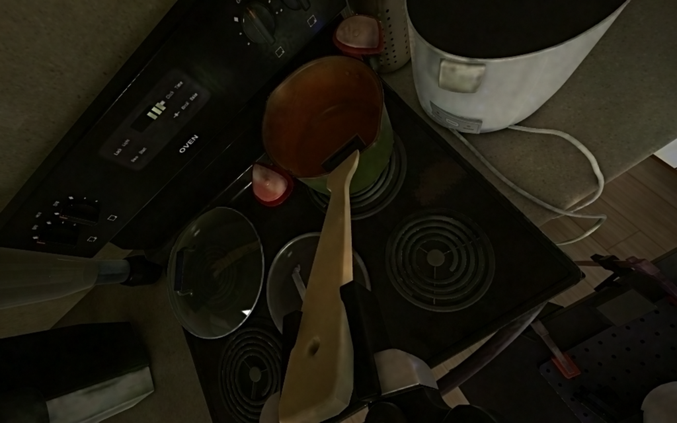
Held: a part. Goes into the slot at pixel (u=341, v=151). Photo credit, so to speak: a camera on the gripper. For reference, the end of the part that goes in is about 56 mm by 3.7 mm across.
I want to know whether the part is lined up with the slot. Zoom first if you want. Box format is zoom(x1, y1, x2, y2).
zoom(310, 120, 410, 220)
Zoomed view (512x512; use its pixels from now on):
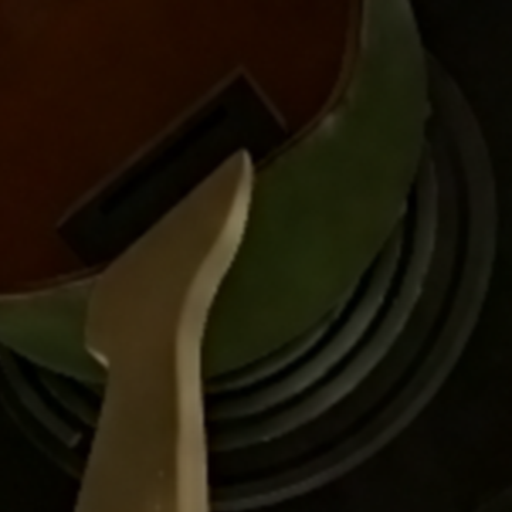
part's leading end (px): [172, 213]
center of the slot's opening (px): [162, 161]
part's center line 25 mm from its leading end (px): [169, 235]
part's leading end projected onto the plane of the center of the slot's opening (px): [185, 157]
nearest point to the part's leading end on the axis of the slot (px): [143, 218]

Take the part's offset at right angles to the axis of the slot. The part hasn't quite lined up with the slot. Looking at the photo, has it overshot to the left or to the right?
It has overshot to the right.

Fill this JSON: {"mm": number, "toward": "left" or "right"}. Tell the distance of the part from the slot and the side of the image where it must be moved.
{"mm": 8.3, "toward": "left"}

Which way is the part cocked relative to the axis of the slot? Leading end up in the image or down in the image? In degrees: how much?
1° up

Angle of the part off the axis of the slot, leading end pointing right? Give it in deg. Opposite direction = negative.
-1

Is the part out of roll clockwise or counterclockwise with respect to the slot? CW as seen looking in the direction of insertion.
counterclockwise

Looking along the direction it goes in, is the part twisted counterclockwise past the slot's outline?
Yes.
